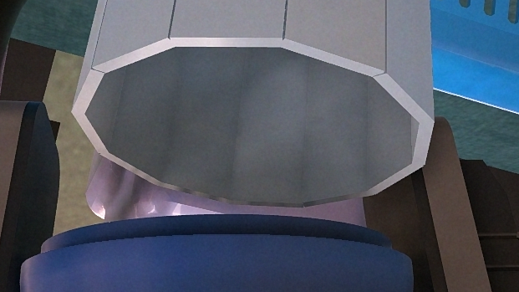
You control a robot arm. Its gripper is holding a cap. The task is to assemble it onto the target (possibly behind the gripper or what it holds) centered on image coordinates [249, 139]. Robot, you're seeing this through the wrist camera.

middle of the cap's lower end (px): (216, 252)
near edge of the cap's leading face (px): (222, 213)
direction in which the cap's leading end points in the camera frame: [-0.01, -0.93, 0.36]
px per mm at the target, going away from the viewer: 4.2
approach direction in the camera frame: [0.11, -0.87, 0.48]
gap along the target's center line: 8.5 mm
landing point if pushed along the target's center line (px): (224, 187)
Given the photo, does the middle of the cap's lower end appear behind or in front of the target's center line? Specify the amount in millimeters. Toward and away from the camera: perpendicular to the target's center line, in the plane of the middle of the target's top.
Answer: behind, 14.0 mm
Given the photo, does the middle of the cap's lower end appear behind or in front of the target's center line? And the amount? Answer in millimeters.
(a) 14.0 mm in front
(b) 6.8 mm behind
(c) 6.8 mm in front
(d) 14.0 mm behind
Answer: d
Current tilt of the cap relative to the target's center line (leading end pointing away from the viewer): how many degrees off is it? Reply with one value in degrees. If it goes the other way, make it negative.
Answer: -8
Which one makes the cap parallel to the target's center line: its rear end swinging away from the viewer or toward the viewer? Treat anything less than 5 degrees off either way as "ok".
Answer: toward
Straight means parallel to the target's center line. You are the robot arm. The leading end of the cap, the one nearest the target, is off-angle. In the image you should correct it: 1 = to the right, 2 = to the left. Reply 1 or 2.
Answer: 1
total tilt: 11 degrees
